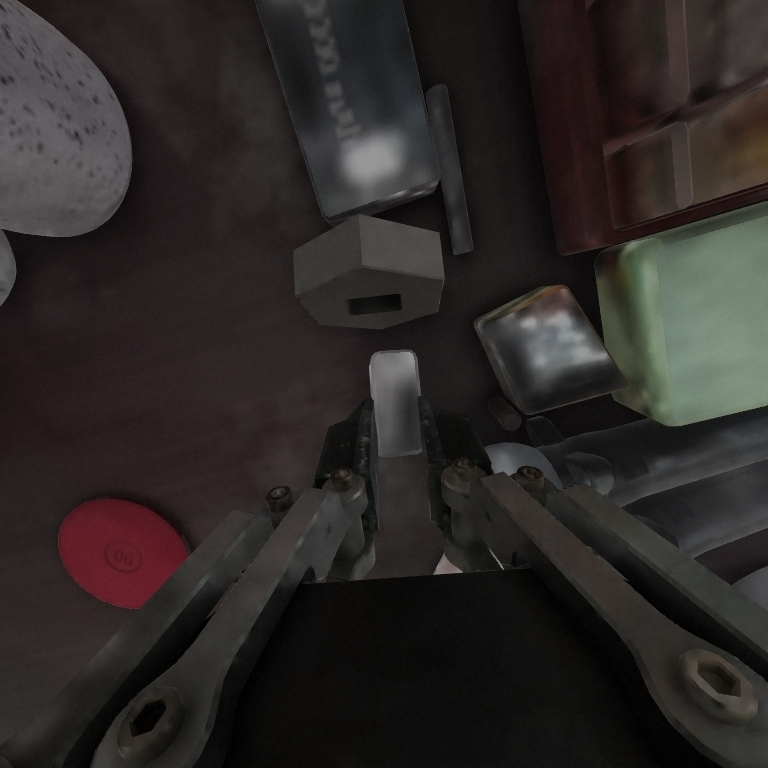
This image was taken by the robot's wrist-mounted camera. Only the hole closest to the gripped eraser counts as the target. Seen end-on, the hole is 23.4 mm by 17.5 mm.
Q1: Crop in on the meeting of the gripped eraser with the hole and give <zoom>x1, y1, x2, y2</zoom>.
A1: <zoom>260, 220, 490, 450</zoom>
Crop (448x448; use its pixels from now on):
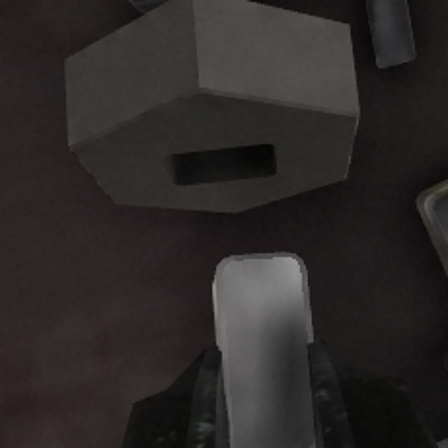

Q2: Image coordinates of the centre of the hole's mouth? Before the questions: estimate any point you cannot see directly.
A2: (221, 166)

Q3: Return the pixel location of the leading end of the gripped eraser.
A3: (256, 260)

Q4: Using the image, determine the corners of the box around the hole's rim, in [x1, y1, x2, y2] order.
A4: [159, 142, 277, 186]

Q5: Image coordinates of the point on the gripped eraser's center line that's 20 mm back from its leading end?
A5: (264, 352)

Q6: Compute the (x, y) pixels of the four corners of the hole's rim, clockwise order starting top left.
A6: (159, 155), (274, 142), (277, 175), (175, 186)

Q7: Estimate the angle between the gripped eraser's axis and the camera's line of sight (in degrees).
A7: 75

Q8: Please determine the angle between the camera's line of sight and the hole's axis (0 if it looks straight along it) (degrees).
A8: 67

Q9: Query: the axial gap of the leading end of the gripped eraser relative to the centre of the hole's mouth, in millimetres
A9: 20.3

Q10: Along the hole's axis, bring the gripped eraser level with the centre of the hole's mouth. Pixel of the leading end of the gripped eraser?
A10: (248, 170)

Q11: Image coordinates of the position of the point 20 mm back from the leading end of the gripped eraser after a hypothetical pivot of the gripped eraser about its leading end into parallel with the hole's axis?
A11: (265, 352)

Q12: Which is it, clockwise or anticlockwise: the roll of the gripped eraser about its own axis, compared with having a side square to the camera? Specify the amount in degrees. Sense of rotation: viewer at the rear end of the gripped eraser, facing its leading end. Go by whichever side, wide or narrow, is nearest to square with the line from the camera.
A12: 8° clockwise

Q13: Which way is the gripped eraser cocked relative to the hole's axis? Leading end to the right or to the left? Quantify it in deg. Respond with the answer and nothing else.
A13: 0°

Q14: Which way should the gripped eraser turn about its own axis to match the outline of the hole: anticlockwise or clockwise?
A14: anticlockwise

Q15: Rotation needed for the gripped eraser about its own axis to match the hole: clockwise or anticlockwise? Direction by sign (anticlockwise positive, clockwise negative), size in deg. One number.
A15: 10

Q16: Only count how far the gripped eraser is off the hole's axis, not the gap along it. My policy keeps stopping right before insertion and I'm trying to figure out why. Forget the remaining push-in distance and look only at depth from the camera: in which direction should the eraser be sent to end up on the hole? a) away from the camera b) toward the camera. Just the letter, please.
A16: b

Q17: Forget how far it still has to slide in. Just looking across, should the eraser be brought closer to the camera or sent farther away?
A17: closer

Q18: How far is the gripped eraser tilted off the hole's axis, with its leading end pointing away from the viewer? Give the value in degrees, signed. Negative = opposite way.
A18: 1

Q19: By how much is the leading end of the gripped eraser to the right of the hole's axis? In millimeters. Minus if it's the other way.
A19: 5.8

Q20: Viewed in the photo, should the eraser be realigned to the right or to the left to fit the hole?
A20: Left

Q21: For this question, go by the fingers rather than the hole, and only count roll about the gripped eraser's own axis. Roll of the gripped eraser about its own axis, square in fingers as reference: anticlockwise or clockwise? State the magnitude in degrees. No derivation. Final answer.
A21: 8° clockwise
